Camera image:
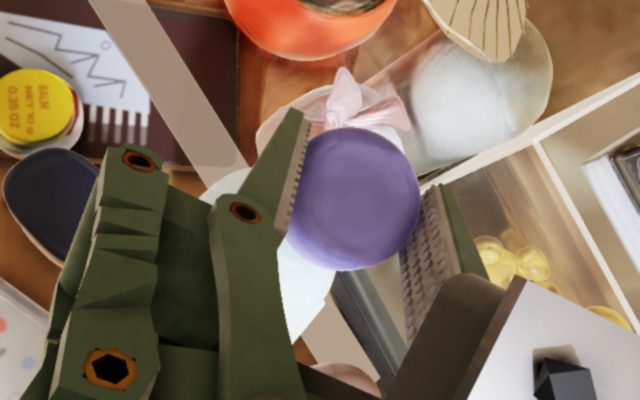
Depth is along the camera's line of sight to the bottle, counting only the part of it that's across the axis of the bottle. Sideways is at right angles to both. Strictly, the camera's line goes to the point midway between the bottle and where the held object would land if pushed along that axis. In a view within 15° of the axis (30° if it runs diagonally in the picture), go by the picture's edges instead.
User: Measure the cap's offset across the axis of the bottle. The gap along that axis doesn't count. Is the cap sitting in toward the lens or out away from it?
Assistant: out
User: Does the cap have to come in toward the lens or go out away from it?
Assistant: in
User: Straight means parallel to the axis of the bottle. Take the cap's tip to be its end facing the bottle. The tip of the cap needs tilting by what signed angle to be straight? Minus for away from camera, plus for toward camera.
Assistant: +7°
